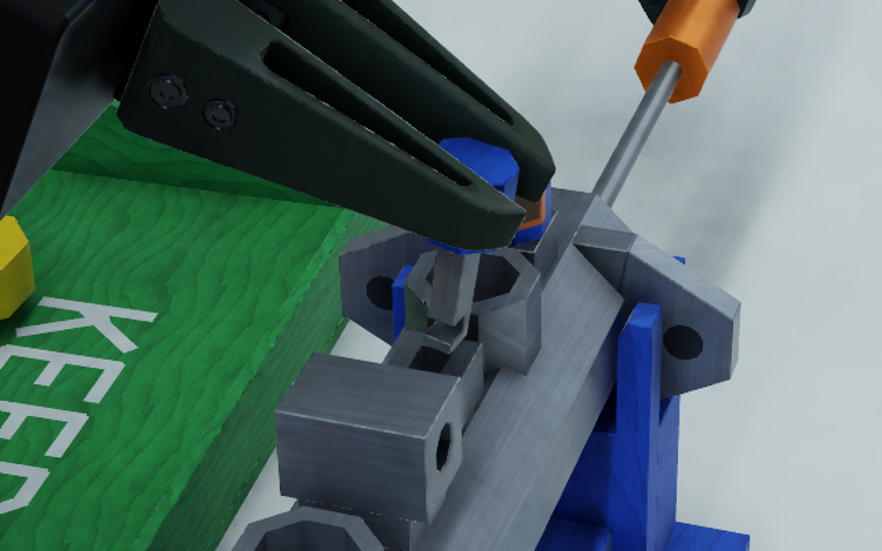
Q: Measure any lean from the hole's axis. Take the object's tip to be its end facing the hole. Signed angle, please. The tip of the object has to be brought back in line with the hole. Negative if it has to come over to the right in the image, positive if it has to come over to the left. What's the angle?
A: -8°

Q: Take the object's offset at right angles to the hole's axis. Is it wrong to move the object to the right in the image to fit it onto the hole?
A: Yes

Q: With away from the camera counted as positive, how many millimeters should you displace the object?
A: 1.5 mm

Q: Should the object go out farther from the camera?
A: Yes

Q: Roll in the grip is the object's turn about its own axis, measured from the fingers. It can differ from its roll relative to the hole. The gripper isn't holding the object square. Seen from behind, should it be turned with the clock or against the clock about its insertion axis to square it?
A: It should be turned against the clock.

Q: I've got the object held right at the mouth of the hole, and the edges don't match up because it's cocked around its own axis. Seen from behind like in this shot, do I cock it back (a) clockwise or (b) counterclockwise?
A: b

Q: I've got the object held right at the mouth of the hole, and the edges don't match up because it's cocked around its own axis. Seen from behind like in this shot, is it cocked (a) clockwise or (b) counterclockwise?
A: a

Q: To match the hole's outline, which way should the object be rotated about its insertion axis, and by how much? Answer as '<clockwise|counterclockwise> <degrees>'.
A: counterclockwise 8

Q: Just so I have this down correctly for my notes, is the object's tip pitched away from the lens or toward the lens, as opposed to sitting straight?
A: Away

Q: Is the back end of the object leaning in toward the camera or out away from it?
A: toward

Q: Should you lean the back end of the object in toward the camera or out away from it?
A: away
